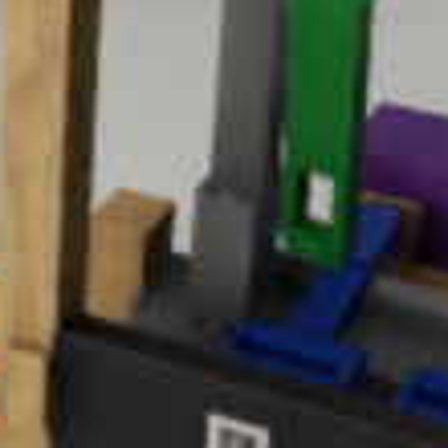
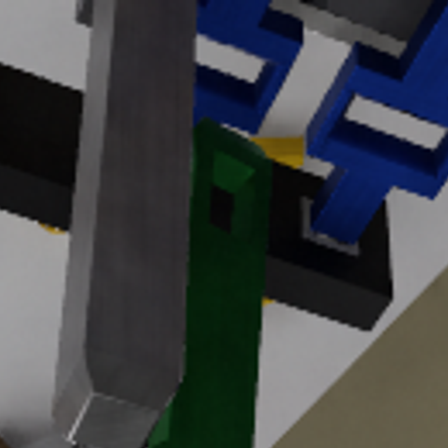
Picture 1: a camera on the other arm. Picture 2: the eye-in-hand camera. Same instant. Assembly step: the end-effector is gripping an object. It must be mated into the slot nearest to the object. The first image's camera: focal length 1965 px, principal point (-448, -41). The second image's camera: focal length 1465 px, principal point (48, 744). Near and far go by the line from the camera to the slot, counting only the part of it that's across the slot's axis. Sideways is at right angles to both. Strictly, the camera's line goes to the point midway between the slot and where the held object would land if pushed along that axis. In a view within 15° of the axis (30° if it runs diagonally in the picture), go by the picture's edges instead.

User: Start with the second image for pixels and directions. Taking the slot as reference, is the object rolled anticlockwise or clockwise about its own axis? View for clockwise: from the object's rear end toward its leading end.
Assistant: clockwise
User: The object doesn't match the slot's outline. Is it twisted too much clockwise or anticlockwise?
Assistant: clockwise
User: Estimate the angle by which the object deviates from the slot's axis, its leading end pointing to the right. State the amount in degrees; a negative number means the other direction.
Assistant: 3
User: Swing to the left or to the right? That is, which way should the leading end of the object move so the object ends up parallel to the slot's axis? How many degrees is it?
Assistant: 3° left
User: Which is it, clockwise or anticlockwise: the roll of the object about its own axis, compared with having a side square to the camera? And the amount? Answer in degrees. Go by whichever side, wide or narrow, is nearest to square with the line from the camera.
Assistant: 30° clockwise
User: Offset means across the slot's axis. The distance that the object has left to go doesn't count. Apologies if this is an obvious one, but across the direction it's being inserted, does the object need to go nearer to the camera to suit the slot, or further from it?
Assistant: further
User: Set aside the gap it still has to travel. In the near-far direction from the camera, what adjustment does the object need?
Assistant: Move it farther from the camera.
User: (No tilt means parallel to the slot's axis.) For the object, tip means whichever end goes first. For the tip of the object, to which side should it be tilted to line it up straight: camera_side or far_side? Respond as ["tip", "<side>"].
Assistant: ["tip", "far_side"]
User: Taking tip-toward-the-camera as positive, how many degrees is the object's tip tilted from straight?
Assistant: 6 degrees
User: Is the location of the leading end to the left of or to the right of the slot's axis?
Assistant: right
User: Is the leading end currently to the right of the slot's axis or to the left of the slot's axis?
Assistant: right
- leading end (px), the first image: (316, 261)
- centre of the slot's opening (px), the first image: (292, 353)
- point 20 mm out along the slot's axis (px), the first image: (301, 256)
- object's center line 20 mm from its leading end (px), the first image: (322, 167)
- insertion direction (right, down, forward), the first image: [0.06, 0.92, 0.38]
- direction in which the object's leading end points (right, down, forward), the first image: [0.13, 0.88, 0.46]
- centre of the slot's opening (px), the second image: (209, 66)
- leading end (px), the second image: (228, 134)
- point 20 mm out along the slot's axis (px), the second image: (207, 155)
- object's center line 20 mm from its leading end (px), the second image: (218, 245)
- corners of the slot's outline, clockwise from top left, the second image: (161, 23), (277, 66), (255, 107), (142, 67)
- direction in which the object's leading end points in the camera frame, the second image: [0.11, -0.90, 0.43]
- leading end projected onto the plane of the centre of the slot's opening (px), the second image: (229, 54)
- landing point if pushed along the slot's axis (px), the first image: (307, 349)
